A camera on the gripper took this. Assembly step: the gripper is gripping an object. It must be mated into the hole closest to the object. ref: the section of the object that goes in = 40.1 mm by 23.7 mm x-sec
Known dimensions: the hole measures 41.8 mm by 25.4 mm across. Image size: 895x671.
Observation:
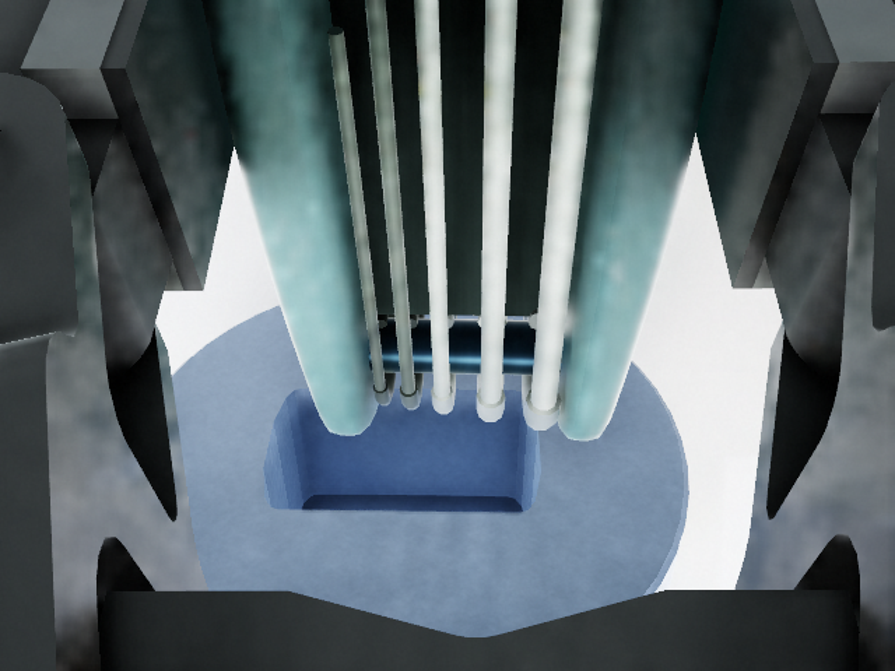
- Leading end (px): [465, 403]
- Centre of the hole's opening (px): [403, 445]
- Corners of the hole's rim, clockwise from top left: [281, 387], [535, 390], [544, 512], [254, 509]
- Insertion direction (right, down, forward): [0.01, 0.76, 0.65]
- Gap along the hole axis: 19.1 mm
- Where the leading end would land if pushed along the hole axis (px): [465, 497]
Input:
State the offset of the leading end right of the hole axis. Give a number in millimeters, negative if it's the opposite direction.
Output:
+9.0
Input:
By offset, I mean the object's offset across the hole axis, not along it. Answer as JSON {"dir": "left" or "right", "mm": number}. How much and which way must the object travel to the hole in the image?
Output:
{"dir": "left", "mm": 9.0}
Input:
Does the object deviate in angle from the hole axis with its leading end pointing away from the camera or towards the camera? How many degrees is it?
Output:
Away, 7°
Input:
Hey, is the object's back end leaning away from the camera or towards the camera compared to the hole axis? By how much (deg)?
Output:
Towards, 7°
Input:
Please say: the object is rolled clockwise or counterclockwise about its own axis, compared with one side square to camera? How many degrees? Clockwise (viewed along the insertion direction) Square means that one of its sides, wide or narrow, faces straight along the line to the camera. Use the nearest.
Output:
Clockwise, 2°
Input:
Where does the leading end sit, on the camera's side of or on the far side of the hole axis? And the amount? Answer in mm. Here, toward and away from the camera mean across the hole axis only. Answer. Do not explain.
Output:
Camera's side, 10.5 mm
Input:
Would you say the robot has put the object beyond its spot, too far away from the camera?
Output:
No
